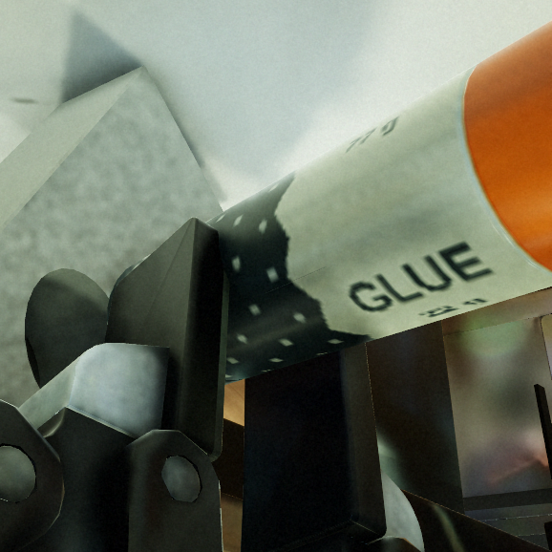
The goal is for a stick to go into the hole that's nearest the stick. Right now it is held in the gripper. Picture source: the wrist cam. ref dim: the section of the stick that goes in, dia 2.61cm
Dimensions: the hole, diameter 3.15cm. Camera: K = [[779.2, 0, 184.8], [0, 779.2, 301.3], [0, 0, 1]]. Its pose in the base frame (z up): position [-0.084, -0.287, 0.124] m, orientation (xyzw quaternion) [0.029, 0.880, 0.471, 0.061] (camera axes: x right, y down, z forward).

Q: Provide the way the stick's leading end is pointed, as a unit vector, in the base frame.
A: [0.66, 0.73, -0.15]
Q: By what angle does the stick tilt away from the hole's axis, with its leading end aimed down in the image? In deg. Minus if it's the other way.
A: 6.0
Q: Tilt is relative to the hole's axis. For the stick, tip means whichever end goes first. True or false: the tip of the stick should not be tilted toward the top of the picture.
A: False
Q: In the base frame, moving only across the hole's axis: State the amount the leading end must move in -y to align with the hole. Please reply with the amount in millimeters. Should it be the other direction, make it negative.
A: 1.1
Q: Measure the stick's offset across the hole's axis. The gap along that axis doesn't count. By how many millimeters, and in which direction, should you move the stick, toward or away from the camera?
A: 1.2 mm toward the camera
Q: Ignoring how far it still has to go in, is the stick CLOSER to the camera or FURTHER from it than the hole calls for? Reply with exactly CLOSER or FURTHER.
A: FURTHER
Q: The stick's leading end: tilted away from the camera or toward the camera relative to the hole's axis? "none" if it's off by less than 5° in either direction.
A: away
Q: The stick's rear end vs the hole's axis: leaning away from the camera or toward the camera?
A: toward
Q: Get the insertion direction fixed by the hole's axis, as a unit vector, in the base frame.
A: [0.90, 0.44, 0.00]
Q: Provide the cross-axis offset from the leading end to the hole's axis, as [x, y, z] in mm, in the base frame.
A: [0.5, -1.1, 0.4]
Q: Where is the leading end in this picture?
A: (167, 327)
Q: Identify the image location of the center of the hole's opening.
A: (82, 347)
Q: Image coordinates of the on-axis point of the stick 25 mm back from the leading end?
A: (255, 286)
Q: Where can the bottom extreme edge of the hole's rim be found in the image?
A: (103, 427)
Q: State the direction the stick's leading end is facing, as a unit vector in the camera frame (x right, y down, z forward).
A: [-0.57, 0.28, 0.78]
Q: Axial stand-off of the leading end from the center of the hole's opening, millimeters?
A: 18.9 mm
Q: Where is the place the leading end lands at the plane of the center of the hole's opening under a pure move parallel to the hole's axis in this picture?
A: (86, 348)
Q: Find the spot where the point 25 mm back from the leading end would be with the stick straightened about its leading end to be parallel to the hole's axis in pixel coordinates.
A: (293, 293)
